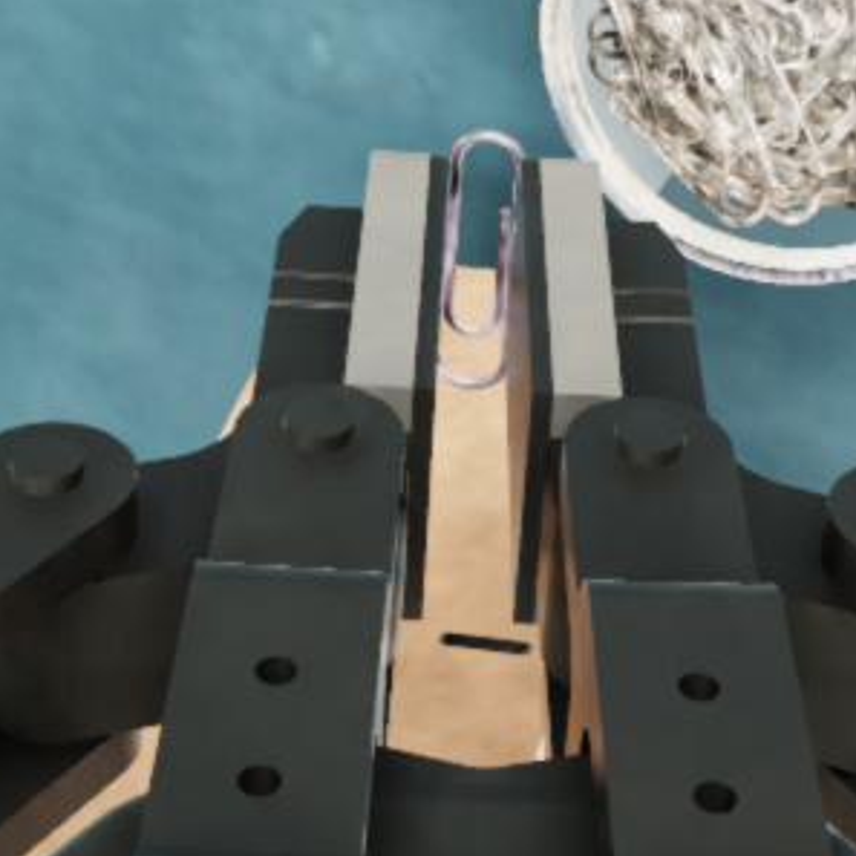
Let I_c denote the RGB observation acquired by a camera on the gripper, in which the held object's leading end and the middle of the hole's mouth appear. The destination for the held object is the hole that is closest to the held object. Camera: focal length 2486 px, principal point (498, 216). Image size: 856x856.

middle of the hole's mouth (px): (485, 643)
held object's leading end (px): (467, 387)
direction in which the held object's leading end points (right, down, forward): [-0.06, 0.79, 0.61]
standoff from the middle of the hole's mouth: 28.5 mm
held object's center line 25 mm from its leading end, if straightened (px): (453, 154)
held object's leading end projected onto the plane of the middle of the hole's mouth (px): (482, 621)
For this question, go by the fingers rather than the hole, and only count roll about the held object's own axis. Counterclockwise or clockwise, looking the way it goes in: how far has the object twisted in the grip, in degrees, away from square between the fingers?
clockwise, 8 degrees
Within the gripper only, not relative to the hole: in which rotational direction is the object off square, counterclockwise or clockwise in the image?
Clockwise
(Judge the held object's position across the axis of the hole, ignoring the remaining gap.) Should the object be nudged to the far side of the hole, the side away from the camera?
No
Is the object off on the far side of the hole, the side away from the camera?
Yes
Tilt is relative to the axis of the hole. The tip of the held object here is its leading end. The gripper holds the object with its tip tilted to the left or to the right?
The tip is tilted to the left.
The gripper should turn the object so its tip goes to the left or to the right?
So the tip goes to the right.
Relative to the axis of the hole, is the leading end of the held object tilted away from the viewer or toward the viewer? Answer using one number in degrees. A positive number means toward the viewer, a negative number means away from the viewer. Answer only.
-5
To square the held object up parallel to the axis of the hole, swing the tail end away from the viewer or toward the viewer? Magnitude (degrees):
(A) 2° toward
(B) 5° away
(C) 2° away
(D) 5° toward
B
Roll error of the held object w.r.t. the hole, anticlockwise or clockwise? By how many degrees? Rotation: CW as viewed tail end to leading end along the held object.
anticlockwise, 5°
